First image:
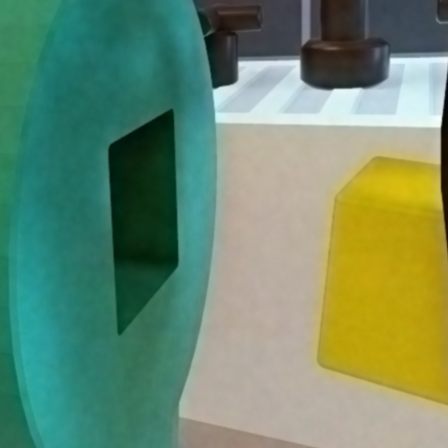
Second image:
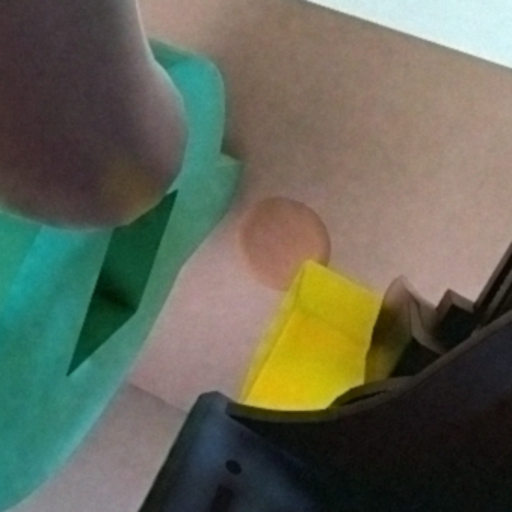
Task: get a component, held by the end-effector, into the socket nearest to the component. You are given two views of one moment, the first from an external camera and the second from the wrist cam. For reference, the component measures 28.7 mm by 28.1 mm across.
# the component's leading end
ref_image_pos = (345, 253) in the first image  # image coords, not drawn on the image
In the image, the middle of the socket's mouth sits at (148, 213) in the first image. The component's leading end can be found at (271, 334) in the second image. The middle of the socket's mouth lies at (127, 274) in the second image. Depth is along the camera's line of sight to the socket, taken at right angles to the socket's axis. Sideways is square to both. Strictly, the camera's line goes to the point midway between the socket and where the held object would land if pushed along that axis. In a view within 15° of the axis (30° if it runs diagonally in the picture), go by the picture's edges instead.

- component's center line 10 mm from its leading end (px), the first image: (414, 268)
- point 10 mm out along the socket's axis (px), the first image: (201, 218)
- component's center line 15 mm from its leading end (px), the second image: (334, 369)
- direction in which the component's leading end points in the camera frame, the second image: [-0.88, -0.45, 0.13]
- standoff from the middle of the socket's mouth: 34 mm
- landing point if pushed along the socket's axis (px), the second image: (135, 268)
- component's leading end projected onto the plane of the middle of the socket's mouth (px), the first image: (149, 233)

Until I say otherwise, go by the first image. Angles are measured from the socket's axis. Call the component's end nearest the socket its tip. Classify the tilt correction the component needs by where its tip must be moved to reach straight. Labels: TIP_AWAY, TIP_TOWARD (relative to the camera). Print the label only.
TIP_TOWARD

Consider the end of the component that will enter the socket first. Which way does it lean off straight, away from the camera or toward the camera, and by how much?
Away from the camera, 4°

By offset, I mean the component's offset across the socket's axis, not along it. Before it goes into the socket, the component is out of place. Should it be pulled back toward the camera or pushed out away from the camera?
Pulled back

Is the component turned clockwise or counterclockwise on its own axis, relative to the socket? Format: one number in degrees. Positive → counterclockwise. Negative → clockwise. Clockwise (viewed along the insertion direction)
-2

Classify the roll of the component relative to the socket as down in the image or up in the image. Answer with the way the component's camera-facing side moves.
up

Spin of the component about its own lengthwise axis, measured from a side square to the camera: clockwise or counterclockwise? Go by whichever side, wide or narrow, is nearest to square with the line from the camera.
counterclockwise
